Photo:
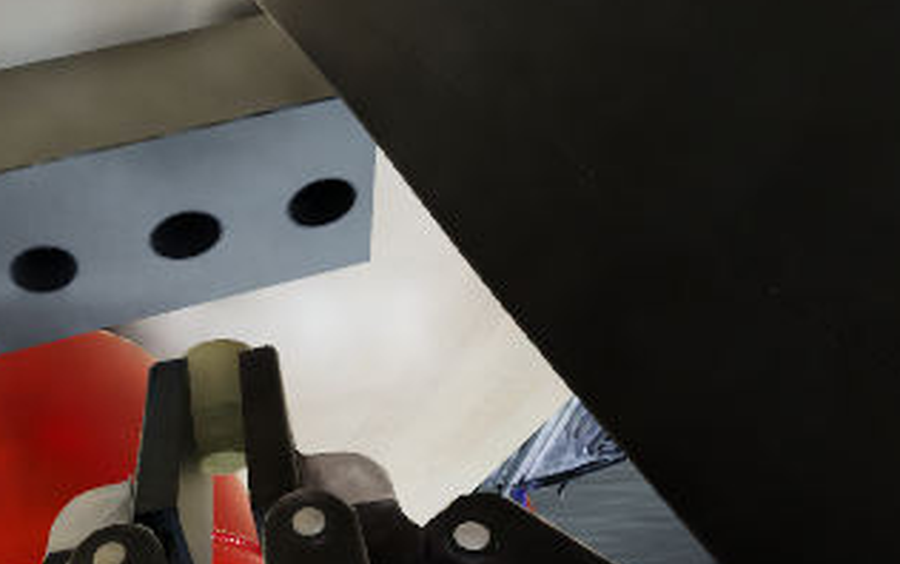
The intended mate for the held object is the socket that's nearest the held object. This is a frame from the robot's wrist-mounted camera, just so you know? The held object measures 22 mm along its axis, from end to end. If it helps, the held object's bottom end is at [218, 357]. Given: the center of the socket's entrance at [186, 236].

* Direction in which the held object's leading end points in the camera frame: [-0.08, -0.72, 0.69]
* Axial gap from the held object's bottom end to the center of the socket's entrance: 0.0356 m
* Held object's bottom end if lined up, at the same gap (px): [224, 366]
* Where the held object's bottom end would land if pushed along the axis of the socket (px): [180, 226]
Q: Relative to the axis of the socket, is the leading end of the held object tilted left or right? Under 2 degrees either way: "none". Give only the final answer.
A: Right
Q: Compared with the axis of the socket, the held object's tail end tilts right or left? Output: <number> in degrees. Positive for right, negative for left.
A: -10
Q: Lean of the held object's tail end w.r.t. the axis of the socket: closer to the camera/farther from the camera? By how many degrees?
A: 3 degrees closer
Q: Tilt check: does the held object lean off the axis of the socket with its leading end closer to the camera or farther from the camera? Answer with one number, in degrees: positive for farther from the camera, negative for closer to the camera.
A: 3
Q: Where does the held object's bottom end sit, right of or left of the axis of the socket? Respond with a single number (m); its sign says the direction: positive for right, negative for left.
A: -0.0006
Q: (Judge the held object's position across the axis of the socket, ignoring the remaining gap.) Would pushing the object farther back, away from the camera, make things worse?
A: No
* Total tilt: 10 degrees
